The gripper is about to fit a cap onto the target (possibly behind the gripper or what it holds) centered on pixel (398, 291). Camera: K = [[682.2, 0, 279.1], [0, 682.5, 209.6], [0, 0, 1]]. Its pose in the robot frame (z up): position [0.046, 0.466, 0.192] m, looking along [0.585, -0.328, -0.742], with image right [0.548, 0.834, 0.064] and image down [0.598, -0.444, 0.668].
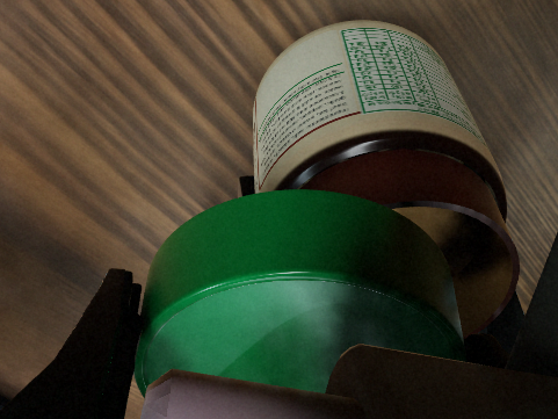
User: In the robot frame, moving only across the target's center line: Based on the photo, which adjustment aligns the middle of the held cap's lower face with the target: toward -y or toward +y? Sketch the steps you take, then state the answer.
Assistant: Move to the right ≈ 23.1 mm, along [0.38, 0.92, 0.00]
Move further from the camera ≈ 14.0 mm, along [0.92, -0.38, 0.00]
y: 23.1 × 0.92 + 14.0 × -0.38 = 15.9 mm
Final answer: +y
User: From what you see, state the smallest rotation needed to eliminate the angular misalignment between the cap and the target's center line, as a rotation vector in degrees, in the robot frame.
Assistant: [-5, 1, 0]
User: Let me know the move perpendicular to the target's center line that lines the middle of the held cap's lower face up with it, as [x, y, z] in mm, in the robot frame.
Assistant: [21.8, 16.0, 0.0]
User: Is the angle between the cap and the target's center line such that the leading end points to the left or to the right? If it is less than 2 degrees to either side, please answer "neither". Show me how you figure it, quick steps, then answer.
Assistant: Leading end at (298, 302)
20 mm back along its center line: (298, 380)
If it were straight, that would be at (307, 378)
The difference has a component of 8.3 px to the left
At about 4.97 px/mm, that's 8.3 / 4.97 = 1.7 mm
Its back end leans asin(1.7 / 20) = 5° that way, so its leading end points to the right
Final answer: right
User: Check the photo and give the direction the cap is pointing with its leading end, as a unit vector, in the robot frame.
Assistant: [0.03, 0.08, -1.00]
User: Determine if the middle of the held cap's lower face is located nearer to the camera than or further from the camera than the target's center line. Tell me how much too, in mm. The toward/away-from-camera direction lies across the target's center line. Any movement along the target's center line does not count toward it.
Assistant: nearer, 14.0 mm
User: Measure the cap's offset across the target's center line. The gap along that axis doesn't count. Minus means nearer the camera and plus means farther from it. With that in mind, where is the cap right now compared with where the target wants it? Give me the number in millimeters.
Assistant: -14.0 mm
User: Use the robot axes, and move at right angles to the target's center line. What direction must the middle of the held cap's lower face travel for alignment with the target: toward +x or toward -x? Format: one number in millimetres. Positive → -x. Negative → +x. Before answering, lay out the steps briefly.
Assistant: Move to the right ≈ 23.1 mm, along [0.38, 0.92, 0.00]
Move further from the camera ≈ 14.0 mm, along [0.92, -0.38, 0.00]
x: 23.1 × 0.38 + 14.0 × 0.92 = 21.7 mm
Final answer: -21.7
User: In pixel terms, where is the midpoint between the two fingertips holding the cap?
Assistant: (299, 325)
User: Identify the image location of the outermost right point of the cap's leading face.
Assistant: (452, 285)
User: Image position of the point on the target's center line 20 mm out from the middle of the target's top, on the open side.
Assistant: (415, 360)
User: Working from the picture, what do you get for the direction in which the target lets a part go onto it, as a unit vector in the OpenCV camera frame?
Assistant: [-0.06, -0.67, 0.74]
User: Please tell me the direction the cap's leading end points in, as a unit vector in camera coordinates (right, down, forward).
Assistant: [0.02, -0.69, 0.73]
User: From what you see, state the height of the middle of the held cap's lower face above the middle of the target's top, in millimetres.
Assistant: 9.7 mm
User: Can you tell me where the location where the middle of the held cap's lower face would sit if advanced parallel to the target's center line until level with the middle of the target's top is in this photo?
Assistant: (295, 270)
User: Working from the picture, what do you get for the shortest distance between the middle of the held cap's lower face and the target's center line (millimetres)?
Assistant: 27.0 mm
